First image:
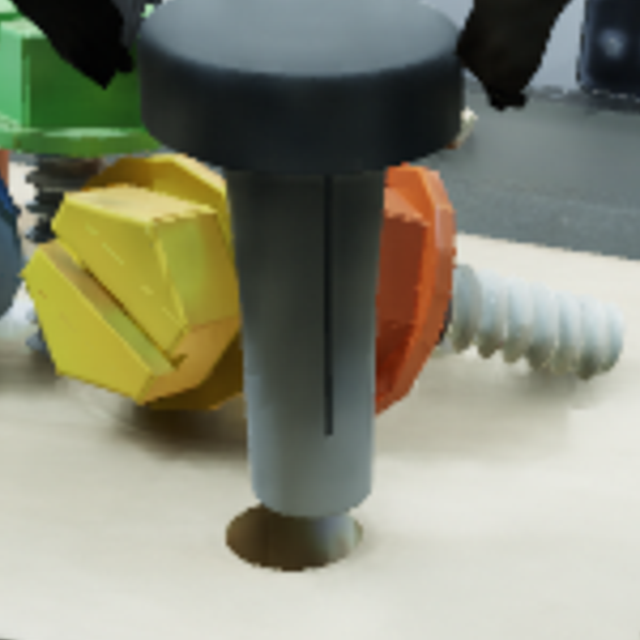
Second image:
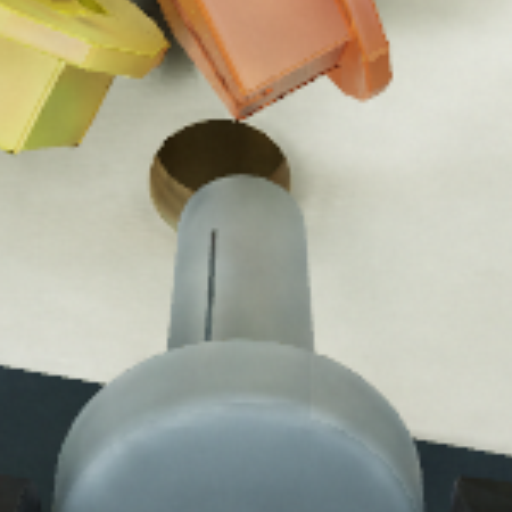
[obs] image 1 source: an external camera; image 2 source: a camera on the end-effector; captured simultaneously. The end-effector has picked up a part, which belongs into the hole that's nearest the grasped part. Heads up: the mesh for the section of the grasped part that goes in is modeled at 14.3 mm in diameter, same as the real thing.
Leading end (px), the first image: (312, 486)
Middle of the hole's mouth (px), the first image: (294, 533)
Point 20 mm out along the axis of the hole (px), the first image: (291, 385)
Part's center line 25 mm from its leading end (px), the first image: (308, 293)
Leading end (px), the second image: (242, 228)
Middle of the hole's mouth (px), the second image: (220, 183)
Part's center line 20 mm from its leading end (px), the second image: (241, 330)
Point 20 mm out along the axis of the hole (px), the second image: (218, 274)
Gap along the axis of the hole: 7.7 mm
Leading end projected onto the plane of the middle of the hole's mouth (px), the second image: (242, 195)
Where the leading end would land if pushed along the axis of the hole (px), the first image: (313, 542)

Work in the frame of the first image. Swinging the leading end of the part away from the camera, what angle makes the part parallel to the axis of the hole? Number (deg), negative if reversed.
-1.2
